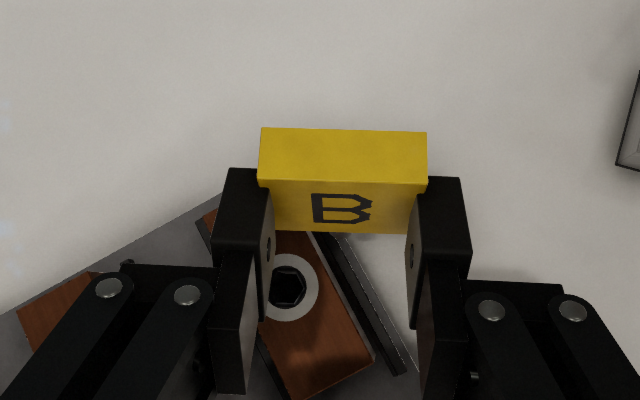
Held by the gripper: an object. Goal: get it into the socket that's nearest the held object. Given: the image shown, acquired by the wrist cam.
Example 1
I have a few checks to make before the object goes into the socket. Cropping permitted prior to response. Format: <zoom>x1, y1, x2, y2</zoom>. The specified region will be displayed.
<zoom>240, 100, 470, 330</zoom>
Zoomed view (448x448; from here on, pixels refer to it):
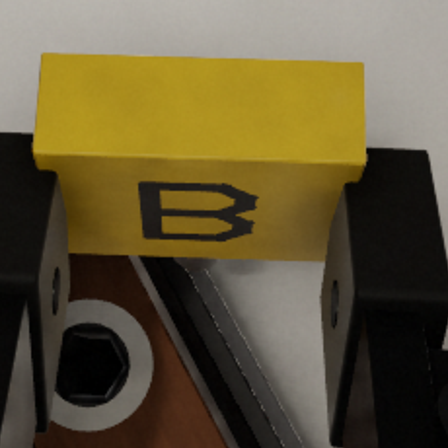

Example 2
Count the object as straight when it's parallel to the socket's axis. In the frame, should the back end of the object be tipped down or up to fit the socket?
down

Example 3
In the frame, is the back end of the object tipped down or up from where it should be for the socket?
up

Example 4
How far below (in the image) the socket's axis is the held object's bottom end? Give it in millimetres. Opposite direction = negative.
-11.7

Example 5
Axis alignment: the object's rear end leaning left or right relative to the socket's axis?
right

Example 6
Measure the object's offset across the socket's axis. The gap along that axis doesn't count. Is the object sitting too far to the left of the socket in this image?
No

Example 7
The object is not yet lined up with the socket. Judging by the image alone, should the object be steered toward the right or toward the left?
Toward the left
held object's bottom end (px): (197, 252)
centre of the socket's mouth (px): (88, 365)
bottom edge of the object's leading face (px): (197, 275)
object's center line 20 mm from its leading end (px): (198, 178)
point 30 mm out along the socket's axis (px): (30, 356)
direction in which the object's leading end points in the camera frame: [0.02, 0.37, 0.93]
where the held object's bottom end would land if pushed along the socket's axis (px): (199, 255)
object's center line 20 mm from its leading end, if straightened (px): (180, 226)
